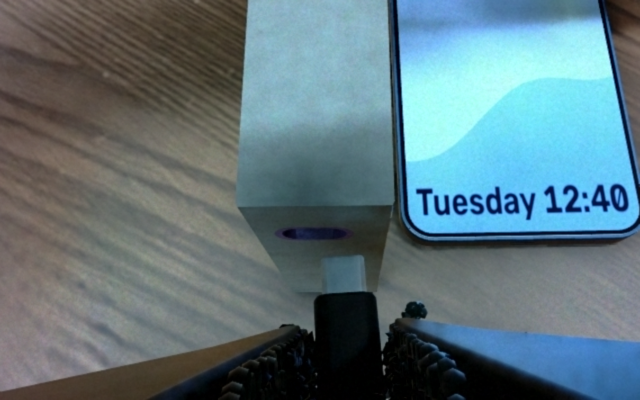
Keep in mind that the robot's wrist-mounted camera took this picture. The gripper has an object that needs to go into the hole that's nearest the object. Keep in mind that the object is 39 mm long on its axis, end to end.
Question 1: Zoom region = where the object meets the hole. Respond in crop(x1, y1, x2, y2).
crop(200, 130, 470, 400)
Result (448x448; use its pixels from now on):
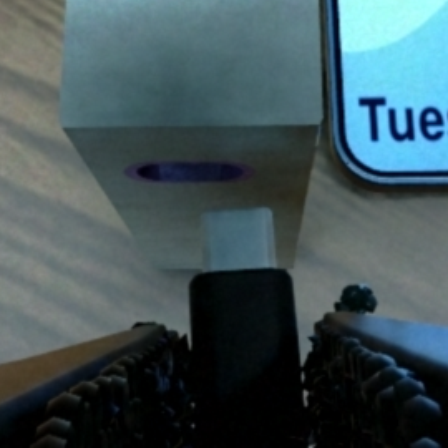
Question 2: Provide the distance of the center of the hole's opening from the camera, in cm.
11.1 cm
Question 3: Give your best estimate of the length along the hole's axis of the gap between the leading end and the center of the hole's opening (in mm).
5.7 mm
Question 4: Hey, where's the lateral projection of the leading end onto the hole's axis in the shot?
(189, 218)
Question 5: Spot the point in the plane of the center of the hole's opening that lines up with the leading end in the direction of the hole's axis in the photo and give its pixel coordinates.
(235, 164)
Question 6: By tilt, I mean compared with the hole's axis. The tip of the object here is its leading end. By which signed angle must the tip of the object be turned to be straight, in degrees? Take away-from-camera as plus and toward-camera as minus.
-6°
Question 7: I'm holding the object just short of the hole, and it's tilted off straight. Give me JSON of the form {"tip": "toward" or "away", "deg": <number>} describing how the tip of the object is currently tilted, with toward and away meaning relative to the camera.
{"tip": "away", "deg": 6}
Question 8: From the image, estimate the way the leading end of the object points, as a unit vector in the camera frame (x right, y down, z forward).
[-0.05, -0.91, 0.42]
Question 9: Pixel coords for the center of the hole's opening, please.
(189, 172)
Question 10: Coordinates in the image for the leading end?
(235, 211)
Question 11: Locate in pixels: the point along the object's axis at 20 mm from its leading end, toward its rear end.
(248, 389)
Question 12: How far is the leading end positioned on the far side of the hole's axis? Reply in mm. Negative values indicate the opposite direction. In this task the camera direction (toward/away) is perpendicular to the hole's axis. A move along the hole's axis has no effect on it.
-3.6
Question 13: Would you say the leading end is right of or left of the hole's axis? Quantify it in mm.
Right, 5.5 mm
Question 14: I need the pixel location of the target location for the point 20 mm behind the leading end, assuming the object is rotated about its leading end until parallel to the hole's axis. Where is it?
(236, 391)
